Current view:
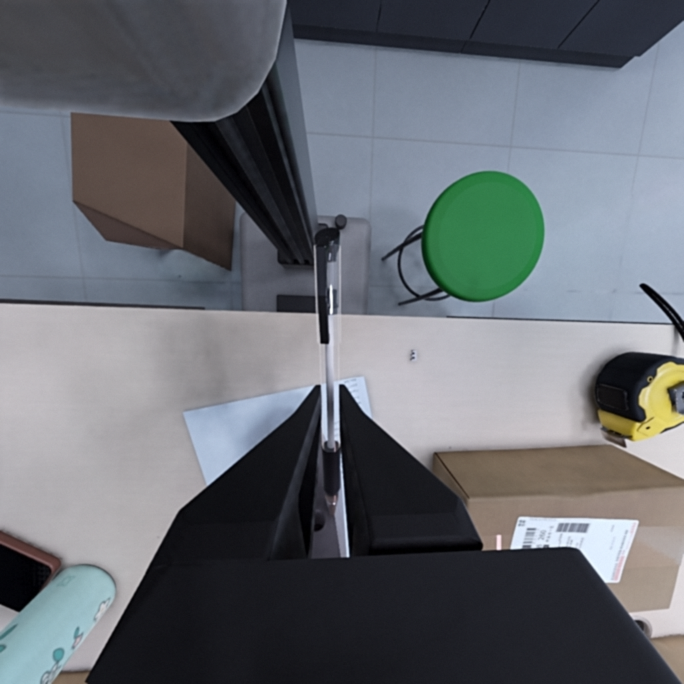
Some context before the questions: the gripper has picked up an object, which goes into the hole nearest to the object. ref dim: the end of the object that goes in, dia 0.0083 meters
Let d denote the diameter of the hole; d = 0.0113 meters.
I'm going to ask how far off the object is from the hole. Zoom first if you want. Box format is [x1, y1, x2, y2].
[280, 460, 380, 560]
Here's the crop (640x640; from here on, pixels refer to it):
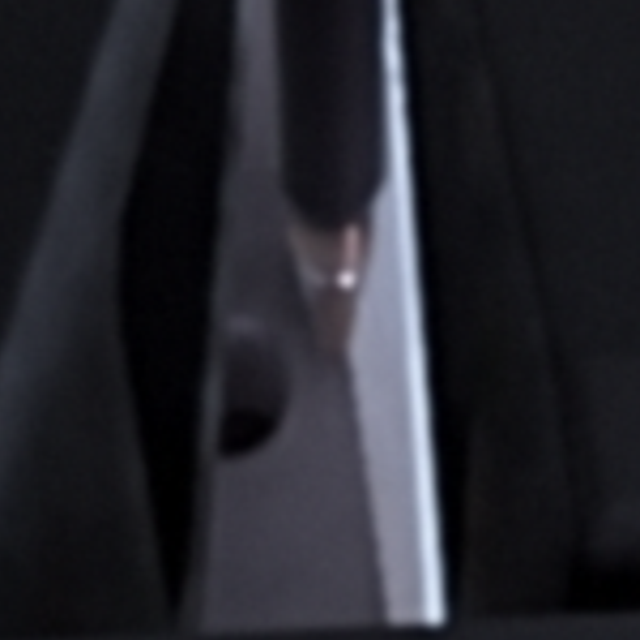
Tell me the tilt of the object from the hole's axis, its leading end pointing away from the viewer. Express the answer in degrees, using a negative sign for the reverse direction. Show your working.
If it were straight, the object would be seen about 22° from end-on
It's seen about 36° from end-on
Its back end leans 36 - 22 = 14° away from the viewer, so its leading end points toward the viewer
Final answer: -14
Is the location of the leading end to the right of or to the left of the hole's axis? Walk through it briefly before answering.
Leading end at (336, 366), hole at (234, 385)
Gap along the axis ≈ 1.4 mm
Pushed straight in, it lands at (336, 373)
Its miss has a component of 102.2 px to the right
Scale that way ≈ 10.31 px/mm
Offset = 102.2 / 10.31 = 9.9 mm
Final answer: Right
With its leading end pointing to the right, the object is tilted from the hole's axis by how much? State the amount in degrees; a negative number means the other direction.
1
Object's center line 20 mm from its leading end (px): (333, 205)
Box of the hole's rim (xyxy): [175, 316, 293, 458]
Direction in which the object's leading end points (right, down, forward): [0.00, 0.96, 0.26]
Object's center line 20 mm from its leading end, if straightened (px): (338, 257)
